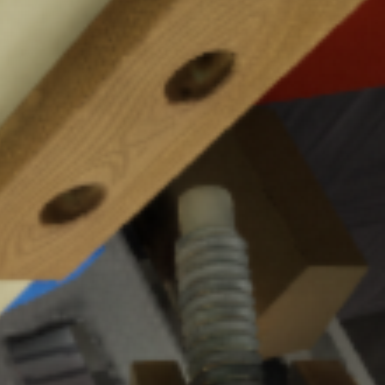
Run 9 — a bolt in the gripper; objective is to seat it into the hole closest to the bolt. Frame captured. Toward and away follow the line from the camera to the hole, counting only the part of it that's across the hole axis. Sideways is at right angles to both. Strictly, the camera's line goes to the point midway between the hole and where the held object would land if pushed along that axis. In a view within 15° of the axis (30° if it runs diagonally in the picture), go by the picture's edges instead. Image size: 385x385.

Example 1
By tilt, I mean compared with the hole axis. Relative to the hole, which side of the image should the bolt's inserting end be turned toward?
Left
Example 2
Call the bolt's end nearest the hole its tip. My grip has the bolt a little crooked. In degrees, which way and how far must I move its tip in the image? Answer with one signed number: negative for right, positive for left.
18°
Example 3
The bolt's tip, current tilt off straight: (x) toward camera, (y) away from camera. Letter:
y
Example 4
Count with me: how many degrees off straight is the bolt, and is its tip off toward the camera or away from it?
11 degrees, away from the camera.
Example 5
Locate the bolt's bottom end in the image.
[204, 198]
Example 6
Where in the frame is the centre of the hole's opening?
[200, 78]
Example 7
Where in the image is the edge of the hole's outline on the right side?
[234, 57]
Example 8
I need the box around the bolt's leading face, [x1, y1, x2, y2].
[177, 183, 230, 212]
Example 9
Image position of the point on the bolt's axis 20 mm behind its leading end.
[217, 307]
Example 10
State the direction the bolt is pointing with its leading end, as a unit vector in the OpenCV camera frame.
[0.00, -0.88, 0.47]
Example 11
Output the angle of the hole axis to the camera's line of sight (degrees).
61
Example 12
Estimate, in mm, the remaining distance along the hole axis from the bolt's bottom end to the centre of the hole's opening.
21.8 mm
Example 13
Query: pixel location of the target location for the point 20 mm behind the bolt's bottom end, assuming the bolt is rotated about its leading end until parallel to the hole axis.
[261, 301]
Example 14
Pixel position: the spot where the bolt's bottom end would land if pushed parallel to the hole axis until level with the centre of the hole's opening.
[147, 95]
